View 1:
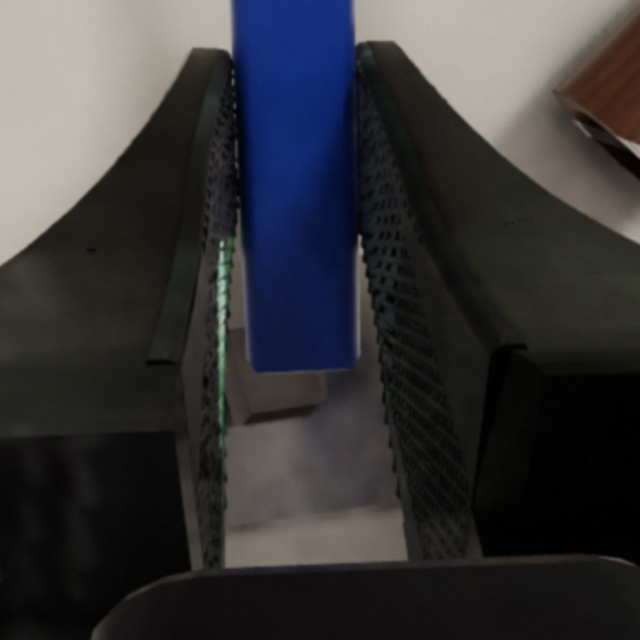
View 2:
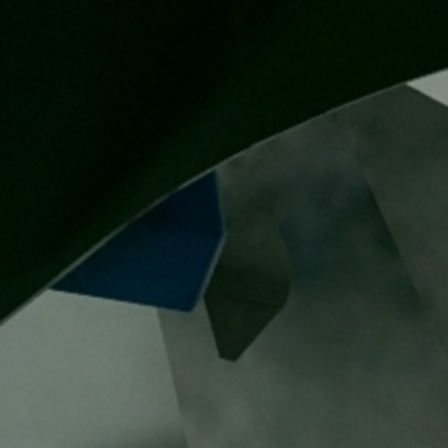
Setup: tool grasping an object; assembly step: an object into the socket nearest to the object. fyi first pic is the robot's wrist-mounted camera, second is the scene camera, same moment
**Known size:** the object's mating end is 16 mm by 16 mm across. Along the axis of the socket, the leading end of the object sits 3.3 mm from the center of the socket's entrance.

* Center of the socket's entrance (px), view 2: (243, 279)
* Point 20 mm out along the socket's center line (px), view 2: (91, 241)
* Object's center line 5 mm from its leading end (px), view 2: (171, 231)
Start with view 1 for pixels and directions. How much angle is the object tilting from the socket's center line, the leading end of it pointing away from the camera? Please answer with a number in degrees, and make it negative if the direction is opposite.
-11
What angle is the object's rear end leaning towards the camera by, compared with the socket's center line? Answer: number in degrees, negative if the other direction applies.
-11
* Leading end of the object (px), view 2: (210, 239)
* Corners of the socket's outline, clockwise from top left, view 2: (262, 181), (300, 287), (224, 374), (196, 273)
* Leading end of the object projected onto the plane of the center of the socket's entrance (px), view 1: (305, 363)
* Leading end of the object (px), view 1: (301, 347)
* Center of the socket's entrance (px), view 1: (266, 369)
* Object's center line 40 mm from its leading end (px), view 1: (292, 90)
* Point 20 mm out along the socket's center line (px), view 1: (239, 269)
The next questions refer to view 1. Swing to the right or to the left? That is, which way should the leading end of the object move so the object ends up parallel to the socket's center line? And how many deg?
Right, 11°
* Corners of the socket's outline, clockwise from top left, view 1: (211, 332), (317, 315), (328, 412), (208, 430)
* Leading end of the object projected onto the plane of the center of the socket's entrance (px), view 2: (232, 245)
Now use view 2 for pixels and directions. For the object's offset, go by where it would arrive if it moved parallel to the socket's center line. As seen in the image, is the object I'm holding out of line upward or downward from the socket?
upward
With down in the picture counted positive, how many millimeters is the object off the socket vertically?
-3.8 mm
